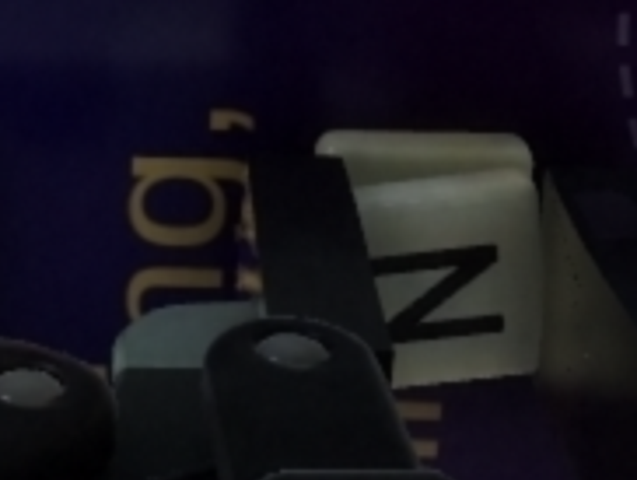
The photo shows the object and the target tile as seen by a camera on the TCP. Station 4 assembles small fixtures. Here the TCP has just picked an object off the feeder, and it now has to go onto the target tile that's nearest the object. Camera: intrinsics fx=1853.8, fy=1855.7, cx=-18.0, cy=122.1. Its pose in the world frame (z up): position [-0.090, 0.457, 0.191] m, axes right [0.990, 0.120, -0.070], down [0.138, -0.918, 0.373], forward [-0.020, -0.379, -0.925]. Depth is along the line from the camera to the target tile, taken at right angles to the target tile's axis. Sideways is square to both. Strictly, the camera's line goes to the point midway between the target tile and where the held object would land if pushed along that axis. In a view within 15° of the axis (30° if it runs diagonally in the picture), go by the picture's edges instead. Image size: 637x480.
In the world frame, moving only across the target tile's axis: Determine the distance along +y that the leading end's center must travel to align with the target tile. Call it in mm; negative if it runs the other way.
+2.1
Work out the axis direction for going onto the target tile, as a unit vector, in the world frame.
[0.00, 0.00, -1.00]
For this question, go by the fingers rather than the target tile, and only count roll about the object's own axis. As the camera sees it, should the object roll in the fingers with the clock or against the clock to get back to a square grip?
with the clock
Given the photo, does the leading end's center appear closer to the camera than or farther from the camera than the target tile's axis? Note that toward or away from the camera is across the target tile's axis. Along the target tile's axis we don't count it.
farther
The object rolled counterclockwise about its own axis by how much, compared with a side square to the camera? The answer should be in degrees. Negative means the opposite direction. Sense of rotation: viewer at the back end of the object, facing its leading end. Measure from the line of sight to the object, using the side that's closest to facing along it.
-10
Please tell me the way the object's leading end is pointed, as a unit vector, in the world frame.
[0.01, 0.01, -1.00]
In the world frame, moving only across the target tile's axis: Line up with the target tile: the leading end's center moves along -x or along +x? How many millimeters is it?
-x, 1.3 mm
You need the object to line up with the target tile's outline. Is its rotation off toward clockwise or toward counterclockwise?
It's off toward counterclockwise.
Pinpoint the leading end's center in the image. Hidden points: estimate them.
(430, 271)
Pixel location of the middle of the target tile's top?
(420, 245)
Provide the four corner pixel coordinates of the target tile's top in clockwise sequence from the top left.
(319, 146), (538, 149), (517, 340), (308, 335)
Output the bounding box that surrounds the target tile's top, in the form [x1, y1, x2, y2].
[308, 146, 538, 340]
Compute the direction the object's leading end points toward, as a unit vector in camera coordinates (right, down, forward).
[0.09, -0.38, 0.92]
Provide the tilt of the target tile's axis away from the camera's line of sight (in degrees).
27°
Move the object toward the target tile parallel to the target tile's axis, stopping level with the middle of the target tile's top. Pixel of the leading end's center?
(429, 267)
